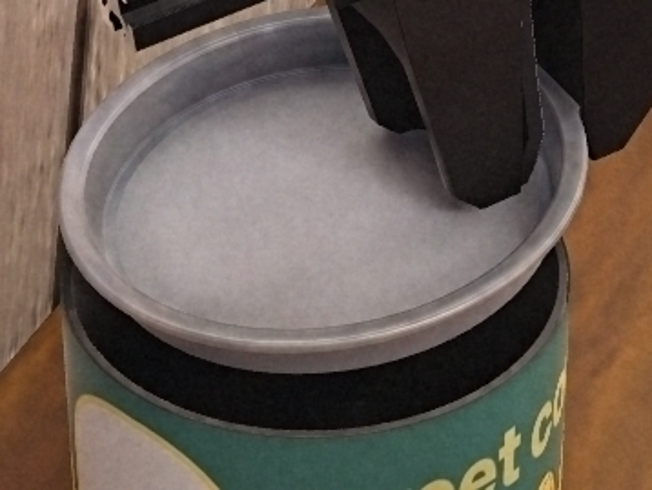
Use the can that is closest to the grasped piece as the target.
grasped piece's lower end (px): (328, 215)
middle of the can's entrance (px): (315, 271)
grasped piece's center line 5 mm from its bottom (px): (324, 185)
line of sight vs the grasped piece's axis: 50°
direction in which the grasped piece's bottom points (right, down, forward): [0.08, 0.79, 0.61]
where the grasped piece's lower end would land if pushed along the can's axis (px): (328, 249)
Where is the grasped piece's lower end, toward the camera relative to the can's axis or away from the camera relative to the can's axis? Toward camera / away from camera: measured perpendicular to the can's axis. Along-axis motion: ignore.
away
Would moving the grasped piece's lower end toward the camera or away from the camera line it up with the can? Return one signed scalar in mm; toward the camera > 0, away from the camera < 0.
+4
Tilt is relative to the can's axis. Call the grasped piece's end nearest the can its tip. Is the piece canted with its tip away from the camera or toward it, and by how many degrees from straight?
Tip away from the camera, 2°
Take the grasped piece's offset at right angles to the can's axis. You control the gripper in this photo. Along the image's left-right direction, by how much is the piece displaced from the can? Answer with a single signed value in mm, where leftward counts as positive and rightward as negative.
-2 mm
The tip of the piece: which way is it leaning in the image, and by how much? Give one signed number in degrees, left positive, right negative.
-6°
